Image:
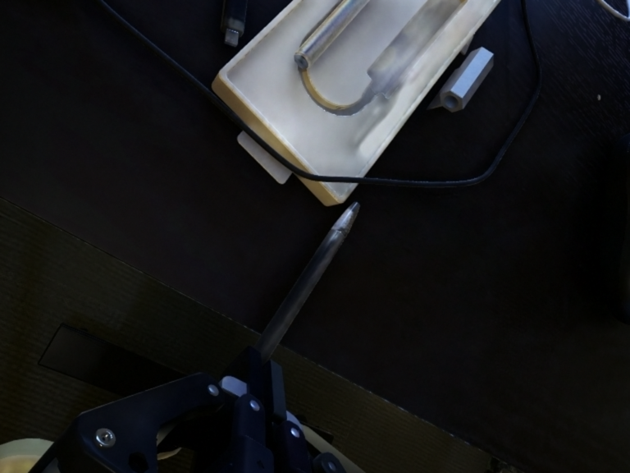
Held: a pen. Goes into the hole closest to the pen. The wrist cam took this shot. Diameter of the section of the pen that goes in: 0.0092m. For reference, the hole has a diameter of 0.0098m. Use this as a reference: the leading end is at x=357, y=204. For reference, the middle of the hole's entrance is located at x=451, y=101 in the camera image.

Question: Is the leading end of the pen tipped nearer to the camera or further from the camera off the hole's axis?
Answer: Further

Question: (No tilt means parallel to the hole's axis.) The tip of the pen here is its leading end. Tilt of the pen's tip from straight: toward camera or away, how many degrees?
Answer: Away, 2°

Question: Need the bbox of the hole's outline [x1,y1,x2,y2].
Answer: [443, 95, 458, 108]

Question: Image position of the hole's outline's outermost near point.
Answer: x=454, y=97

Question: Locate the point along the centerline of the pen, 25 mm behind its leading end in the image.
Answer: x=334, y=239

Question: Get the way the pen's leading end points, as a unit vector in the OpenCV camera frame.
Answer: [0.52, -0.78, 0.35]

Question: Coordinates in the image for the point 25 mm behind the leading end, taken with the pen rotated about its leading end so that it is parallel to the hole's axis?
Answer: x=332, y=237
